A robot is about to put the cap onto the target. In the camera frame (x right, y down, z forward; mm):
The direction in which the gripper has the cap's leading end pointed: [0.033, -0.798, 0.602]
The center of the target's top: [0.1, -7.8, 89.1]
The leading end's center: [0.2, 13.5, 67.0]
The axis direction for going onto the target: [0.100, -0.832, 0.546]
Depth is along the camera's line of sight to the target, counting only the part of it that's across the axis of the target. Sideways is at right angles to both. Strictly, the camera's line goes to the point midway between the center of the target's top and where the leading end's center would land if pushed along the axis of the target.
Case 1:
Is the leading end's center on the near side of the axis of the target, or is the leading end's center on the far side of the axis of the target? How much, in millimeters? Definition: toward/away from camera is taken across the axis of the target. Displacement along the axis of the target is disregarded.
Near side, 7.0 mm
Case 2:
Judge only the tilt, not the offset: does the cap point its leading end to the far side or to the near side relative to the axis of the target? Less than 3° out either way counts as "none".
Far side
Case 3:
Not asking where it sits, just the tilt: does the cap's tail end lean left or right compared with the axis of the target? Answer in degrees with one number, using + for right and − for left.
+4
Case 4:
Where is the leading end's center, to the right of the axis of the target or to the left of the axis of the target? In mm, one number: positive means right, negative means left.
+2.8
